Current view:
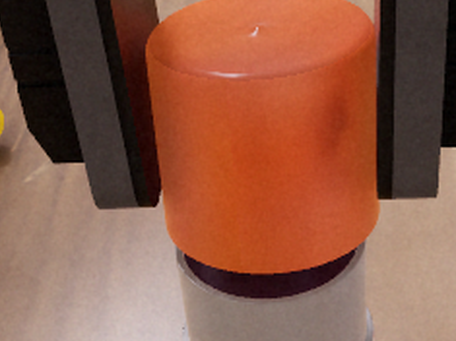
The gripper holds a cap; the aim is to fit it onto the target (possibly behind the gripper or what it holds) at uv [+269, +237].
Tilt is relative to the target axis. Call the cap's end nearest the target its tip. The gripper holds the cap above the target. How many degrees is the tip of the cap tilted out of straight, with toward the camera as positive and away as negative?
+6°
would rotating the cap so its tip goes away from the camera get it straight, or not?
yes
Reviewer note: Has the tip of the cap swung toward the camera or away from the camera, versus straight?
The tip has swung 6° toward the camera.
